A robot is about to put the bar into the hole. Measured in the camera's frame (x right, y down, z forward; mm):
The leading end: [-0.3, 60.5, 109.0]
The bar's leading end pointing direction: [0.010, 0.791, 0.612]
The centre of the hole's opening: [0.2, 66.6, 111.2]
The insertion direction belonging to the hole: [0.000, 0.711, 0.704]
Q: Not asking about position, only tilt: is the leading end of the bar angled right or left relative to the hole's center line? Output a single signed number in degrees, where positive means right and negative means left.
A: 1

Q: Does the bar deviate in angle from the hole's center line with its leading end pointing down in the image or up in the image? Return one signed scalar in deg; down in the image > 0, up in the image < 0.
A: 7

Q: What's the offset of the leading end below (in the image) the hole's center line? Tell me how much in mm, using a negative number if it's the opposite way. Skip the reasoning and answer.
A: -2.8
